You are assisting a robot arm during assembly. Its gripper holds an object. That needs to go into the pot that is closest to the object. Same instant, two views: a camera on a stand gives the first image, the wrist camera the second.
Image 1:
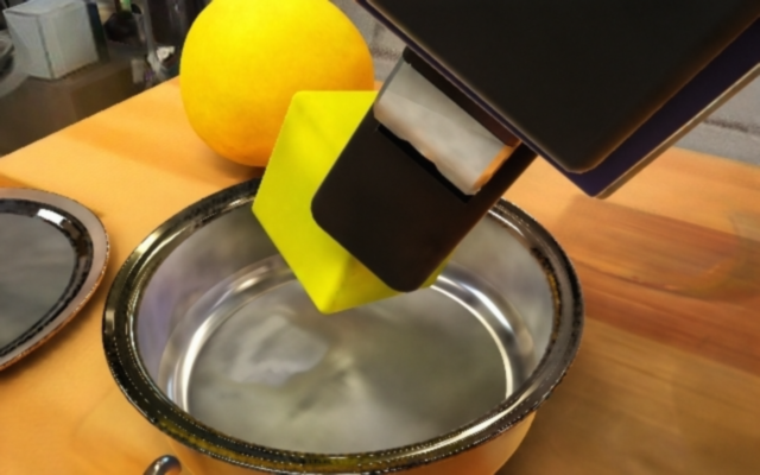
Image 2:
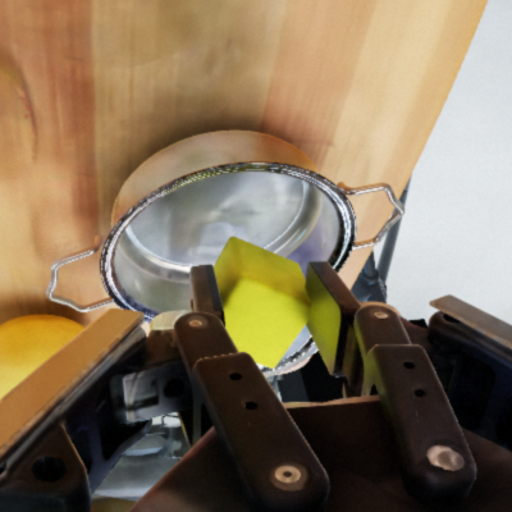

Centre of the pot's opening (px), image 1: (345, 276)
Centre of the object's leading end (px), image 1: (342, 250)
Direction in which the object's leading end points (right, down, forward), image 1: [-0.38, 0.71, 0.59]
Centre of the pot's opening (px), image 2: (232, 262)
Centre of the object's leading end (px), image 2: (247, 280)
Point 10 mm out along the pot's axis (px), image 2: (237, 283)
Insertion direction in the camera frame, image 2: [-0.12, -0.79, 0.59]
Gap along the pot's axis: 10.0 mm
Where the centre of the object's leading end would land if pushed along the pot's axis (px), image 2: (241, 259)
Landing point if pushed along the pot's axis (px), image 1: (344, 288)

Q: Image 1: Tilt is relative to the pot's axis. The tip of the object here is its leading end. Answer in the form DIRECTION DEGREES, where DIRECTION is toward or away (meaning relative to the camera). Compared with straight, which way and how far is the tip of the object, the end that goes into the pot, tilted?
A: away 7

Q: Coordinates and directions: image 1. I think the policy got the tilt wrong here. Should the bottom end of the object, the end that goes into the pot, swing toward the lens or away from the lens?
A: toward

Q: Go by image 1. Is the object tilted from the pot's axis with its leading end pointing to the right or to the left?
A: Left

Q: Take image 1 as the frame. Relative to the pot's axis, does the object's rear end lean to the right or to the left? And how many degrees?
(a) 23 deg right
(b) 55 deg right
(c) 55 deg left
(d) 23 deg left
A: a

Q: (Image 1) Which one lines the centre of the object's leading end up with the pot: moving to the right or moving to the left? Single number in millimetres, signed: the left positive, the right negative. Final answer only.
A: -0.5

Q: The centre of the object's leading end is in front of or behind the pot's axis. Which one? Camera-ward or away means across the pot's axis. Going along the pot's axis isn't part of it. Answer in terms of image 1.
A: In front

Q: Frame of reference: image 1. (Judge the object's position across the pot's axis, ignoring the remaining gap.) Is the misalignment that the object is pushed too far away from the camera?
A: No

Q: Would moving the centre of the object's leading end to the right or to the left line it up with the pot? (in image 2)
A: Left
